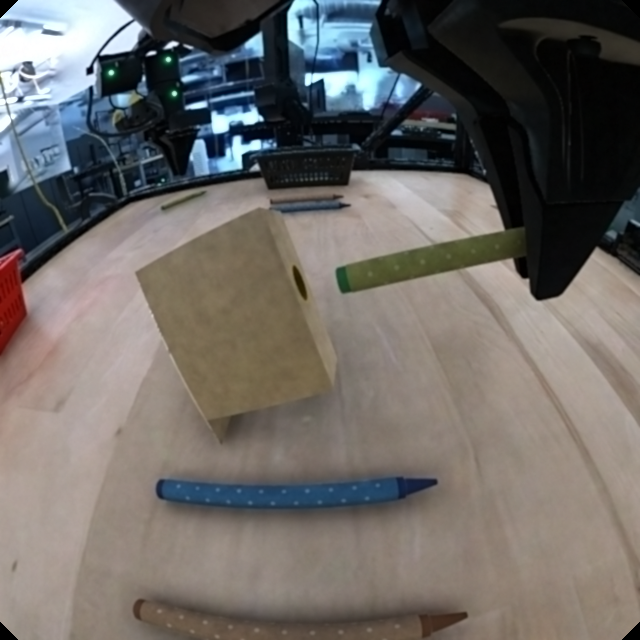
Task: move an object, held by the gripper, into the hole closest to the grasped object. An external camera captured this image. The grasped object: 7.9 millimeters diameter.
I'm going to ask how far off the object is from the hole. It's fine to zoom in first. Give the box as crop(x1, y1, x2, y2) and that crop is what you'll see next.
crop(230, 200, 430, 400)
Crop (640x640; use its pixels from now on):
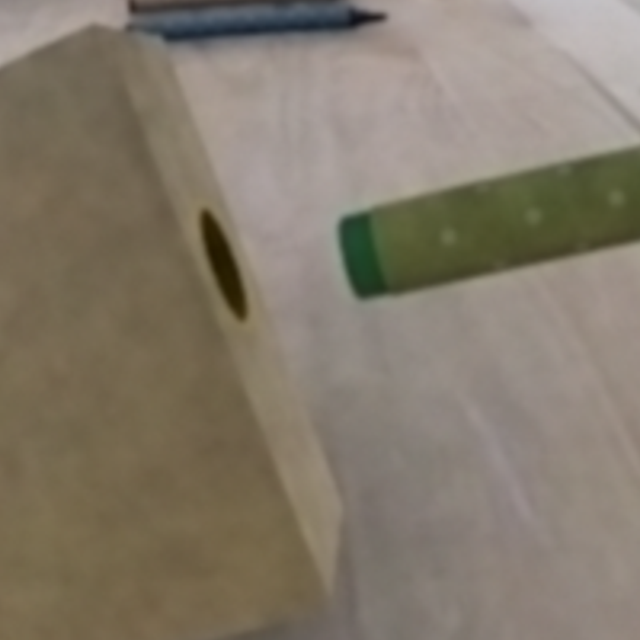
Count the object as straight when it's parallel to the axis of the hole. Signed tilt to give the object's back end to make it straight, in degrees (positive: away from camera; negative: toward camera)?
+3°
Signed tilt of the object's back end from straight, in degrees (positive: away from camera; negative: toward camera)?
-3°
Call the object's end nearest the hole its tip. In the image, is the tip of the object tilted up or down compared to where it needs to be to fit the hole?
up
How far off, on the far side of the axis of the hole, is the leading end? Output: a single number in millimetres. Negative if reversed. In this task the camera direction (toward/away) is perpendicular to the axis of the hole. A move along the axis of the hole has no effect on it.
-1
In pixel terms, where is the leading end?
(348, 259)
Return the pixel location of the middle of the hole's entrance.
(224, 265)
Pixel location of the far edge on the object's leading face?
(354, 257)
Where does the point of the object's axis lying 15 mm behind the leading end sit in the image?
(519, 220)
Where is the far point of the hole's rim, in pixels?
(236, 261)
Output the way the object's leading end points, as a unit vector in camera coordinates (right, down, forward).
[-0.95, 0.21, 0.24]
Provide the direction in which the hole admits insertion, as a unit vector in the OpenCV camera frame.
[-0.93, 0.31, 0.20]
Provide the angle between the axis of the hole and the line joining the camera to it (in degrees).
77
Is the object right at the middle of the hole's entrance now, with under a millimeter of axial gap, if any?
no
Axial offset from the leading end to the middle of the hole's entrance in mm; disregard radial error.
11 mm
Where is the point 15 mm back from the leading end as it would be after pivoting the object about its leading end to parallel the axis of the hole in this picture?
(514, 203)
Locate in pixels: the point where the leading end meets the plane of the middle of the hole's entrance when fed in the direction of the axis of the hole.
(233, 299)
